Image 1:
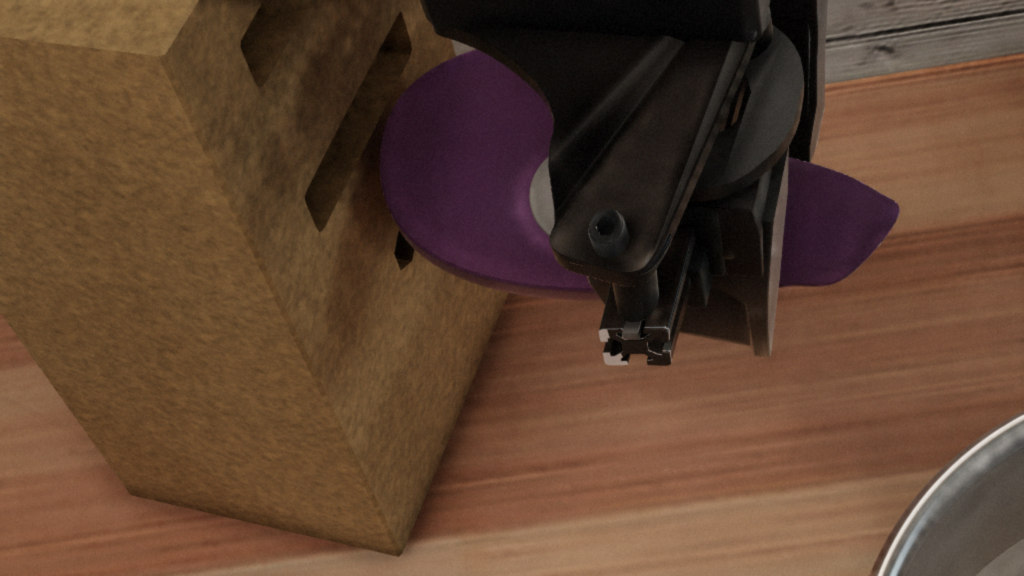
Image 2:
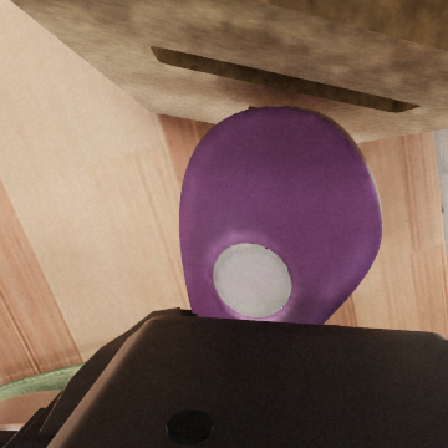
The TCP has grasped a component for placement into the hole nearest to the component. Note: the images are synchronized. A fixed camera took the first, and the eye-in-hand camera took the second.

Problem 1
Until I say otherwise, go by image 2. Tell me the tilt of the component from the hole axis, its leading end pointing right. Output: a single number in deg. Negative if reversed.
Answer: -3
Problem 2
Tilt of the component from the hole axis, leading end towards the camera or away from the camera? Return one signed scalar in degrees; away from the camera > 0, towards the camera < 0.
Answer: -10
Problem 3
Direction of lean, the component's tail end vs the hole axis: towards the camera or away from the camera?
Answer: Away
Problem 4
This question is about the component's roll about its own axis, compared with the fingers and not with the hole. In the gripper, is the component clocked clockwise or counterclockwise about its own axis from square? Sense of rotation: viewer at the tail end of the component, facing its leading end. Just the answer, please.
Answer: Counterclockwise
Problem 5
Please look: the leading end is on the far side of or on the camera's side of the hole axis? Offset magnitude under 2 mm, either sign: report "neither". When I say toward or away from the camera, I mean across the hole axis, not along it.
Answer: Far side
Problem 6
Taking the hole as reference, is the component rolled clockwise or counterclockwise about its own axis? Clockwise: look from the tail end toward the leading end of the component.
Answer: Counterclockwise
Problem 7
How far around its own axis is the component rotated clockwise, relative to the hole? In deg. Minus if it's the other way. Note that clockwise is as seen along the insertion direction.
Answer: -22
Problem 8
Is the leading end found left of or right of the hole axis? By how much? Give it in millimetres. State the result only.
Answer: 0.4 mm right
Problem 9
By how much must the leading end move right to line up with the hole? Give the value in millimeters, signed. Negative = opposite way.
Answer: -0.4
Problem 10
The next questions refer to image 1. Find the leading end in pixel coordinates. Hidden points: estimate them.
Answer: (385, 142)
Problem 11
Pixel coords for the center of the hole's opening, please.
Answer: (361, 119)
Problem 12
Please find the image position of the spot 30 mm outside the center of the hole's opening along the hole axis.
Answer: (526, 140)
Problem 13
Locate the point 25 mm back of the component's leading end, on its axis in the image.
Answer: (525, 167)
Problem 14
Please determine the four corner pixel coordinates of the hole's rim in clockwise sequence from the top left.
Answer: (400, 8), (413, 50), (320, 236), (302, 196)
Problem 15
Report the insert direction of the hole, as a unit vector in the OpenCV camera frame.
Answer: [-0.93, -0.15, 0.33]
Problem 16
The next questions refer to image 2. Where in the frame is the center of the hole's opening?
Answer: (291, 84)
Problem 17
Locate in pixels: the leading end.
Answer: (290, 105)
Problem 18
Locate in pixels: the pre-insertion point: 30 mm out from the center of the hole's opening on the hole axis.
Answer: (266, 256)
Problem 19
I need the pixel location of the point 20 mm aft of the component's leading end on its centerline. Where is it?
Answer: (280, 208)
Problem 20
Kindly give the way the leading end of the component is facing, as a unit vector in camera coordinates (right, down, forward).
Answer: [0.10, -0.91, -0.41]
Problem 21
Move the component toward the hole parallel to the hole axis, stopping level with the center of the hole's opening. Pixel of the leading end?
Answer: (292, 93)
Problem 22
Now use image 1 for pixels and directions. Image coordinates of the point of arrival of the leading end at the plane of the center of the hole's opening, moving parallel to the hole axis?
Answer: (374, 140)
